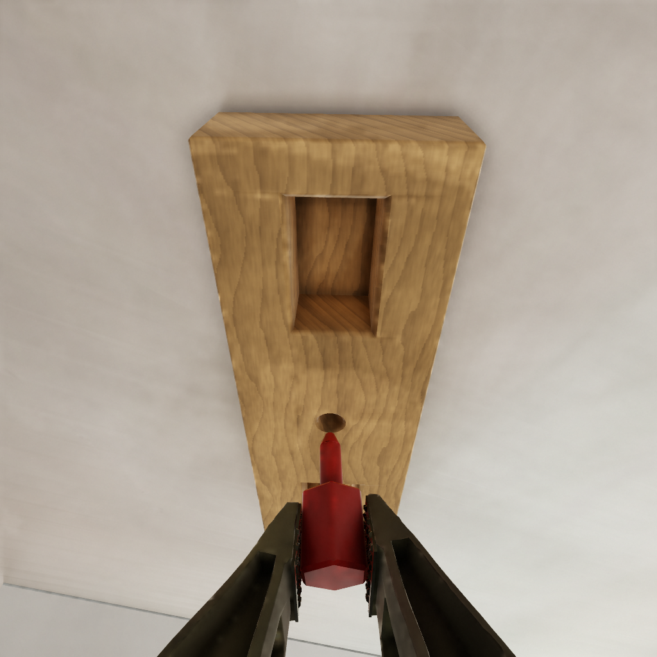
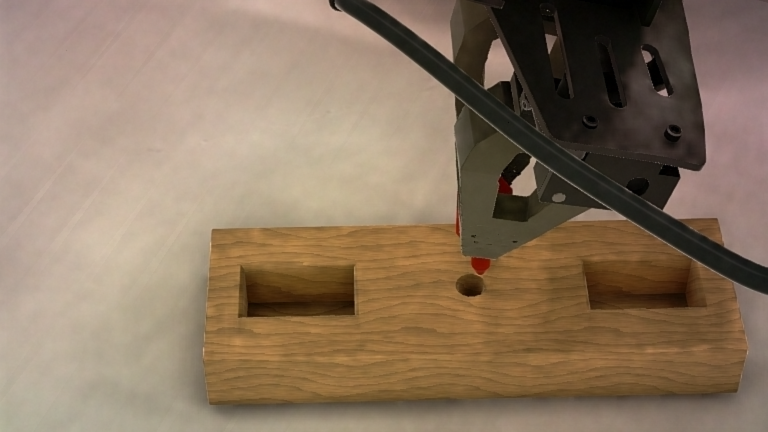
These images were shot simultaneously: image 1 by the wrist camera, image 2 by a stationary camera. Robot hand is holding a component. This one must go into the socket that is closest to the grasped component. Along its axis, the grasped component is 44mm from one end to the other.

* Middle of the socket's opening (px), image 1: (330, 423)
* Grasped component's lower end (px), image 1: (329, 434)
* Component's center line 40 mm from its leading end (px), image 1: (333, 561)
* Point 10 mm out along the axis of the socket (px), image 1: (329, 447)
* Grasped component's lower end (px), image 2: (480, 271)
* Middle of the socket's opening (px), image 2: (470, 285)
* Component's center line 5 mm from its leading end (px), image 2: (480, 263)
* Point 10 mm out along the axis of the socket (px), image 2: (471, 266)
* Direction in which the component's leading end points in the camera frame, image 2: [0.01, 0.65, 0.76]
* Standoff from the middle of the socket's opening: 7.1 mm
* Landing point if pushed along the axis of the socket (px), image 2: (479, 285)
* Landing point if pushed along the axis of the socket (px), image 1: (330, 417)
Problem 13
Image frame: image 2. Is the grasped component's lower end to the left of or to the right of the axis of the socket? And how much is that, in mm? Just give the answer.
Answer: Right, 3.1 mm
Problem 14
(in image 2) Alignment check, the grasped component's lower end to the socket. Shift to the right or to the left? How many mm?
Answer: Left, 3.1 mm
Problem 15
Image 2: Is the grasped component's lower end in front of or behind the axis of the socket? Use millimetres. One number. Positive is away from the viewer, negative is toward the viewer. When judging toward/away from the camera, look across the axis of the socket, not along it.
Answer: 0.3
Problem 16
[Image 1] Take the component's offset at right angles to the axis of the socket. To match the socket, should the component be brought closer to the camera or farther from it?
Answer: Farther
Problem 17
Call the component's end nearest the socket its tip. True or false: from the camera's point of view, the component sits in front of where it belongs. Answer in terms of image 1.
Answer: True
